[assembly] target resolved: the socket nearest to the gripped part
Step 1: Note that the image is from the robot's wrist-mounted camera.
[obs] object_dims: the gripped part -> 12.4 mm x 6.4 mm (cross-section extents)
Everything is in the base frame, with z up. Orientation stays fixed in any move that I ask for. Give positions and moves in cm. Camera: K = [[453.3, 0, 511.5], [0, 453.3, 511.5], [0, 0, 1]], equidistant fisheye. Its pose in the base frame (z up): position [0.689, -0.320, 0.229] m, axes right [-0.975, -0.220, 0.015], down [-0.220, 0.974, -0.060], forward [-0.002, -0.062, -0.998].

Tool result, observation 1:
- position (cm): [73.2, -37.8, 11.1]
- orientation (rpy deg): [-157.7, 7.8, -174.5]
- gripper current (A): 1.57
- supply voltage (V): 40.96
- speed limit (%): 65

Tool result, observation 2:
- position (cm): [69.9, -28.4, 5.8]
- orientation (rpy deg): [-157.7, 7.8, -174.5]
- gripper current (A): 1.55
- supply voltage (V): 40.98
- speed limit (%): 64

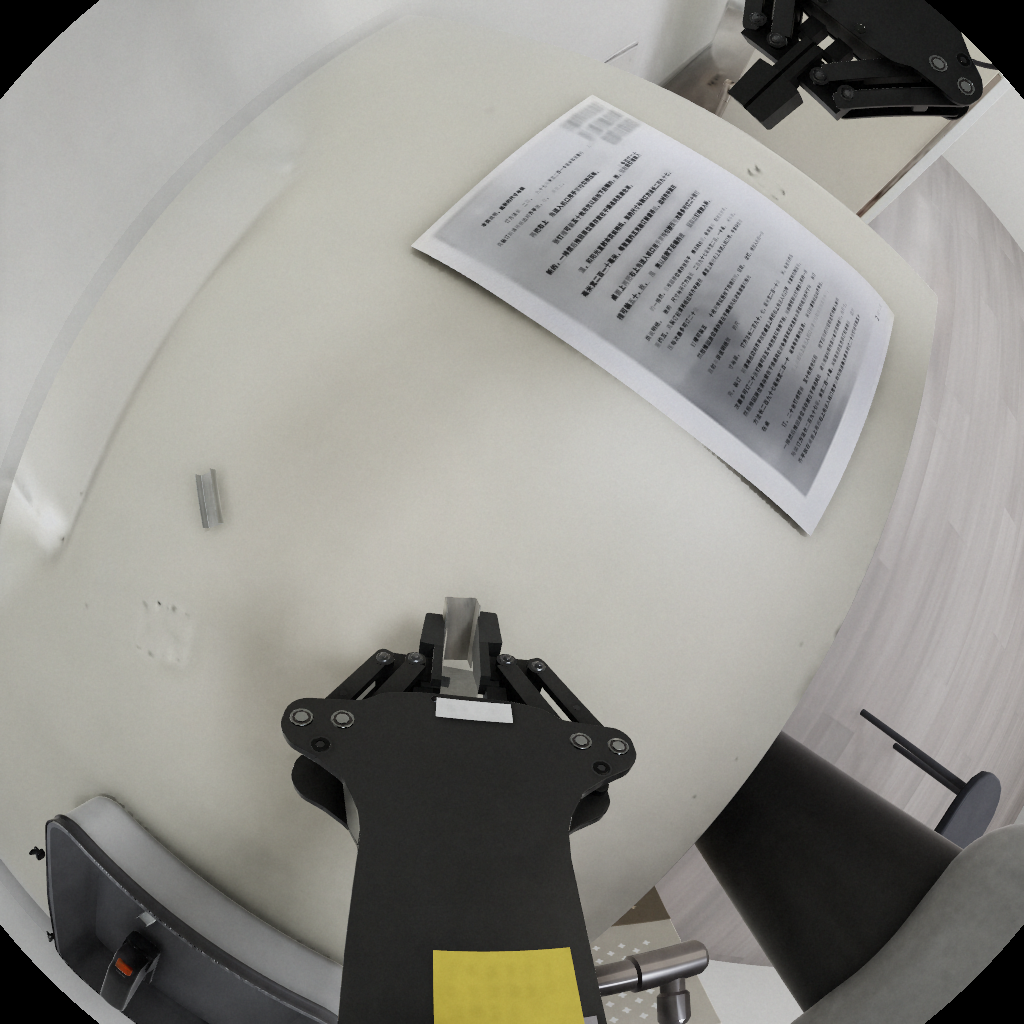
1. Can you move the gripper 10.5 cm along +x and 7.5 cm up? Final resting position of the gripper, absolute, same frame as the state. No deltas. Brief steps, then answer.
Now at [69.9, -28.4, 5.8]
Move by [10.5, 0.0, 7.5]
x: 69.9 + 10.5 = 80.4
y: -28.4 + 0.0 = -28.4
z: 5.8 + 7.5 = 13.3
=> [80.4, -28.4, 13.3]
